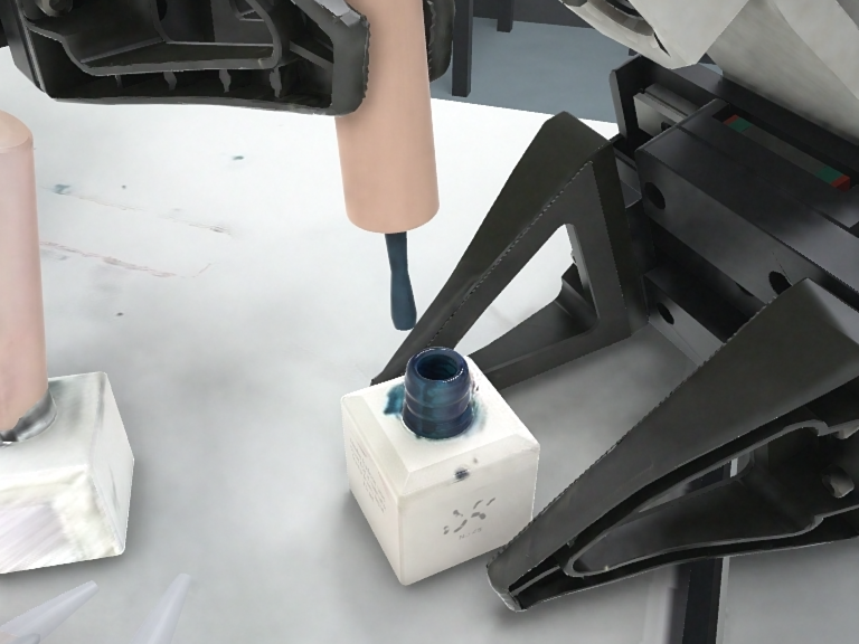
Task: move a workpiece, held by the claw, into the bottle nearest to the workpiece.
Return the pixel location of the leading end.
(405, 327)
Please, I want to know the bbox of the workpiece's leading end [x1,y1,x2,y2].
[393, 320, 417, 335]
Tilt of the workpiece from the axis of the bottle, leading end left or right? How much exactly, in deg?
3.4° right
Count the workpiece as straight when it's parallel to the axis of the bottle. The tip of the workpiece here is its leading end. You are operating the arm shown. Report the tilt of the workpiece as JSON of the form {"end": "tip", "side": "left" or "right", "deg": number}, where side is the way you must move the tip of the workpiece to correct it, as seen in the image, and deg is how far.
{"end": "tip", "side": "left", "deg": 3.4}
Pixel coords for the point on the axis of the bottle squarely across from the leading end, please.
(437, 343)
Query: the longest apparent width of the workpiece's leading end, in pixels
24
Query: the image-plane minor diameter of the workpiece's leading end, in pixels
14
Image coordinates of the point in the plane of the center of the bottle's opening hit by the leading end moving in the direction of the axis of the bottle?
(405, 349)
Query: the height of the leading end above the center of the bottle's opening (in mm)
5.2
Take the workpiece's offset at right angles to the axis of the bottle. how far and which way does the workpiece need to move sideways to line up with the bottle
5.9 mm right
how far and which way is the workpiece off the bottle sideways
5.9 mm left
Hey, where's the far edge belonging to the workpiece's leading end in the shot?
(405, 320)
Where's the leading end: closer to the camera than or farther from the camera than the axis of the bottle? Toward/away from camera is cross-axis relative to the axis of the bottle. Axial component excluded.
farther
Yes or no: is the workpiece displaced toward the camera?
No
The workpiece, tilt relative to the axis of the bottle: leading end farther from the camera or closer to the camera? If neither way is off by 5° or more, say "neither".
neither
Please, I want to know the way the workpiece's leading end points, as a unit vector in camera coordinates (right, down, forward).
[0.06, 0.79, 0.61]
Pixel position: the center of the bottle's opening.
(437, 364)
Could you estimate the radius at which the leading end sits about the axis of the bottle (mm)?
7.4
